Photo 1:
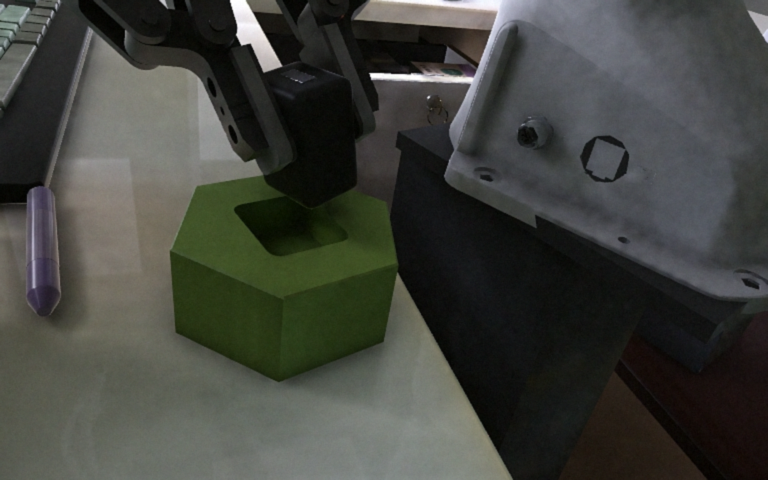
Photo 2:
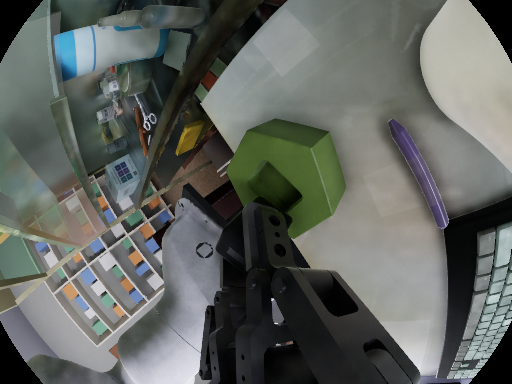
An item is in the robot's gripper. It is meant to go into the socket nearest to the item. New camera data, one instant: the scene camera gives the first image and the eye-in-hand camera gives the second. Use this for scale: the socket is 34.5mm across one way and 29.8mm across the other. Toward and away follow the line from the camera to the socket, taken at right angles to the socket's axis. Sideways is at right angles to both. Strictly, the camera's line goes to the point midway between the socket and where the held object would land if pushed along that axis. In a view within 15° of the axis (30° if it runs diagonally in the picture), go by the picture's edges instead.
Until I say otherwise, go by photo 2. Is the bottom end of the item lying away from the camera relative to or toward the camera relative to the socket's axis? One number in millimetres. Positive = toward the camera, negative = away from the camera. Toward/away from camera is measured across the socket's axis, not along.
-13.9

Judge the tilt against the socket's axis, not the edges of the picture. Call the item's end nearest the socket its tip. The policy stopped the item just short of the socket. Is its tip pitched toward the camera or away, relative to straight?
Its tip is pitched away from the camera.

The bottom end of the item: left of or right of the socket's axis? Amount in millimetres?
Right, 10.9 mm

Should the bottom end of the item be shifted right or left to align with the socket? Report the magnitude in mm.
Left, 10.9 mm

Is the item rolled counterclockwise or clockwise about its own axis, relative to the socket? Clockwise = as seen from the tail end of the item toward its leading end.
Counterclockwise

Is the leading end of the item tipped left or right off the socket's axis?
Left

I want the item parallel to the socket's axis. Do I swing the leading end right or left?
Right

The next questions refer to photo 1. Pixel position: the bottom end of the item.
(311, 186)

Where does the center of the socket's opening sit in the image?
(290, 222)

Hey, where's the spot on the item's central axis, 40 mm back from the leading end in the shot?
(298, 81)

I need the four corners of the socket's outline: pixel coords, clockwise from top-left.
(229, 206), (305, 192), (353, 238), (273, 258)

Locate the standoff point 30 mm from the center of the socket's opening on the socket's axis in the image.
(295, 142)

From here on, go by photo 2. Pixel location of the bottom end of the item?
(270, 216)

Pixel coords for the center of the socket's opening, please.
(272, 190)

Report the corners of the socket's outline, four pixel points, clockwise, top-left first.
(264, 157), (305, 197), (279, 218), (245, 184)

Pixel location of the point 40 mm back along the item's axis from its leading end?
(239, 254)

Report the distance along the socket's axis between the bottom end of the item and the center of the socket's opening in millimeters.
5.7 mm

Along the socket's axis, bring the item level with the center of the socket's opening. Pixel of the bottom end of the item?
(274, 211)

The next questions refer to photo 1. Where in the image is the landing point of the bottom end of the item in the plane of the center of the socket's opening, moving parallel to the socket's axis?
(310, 200)
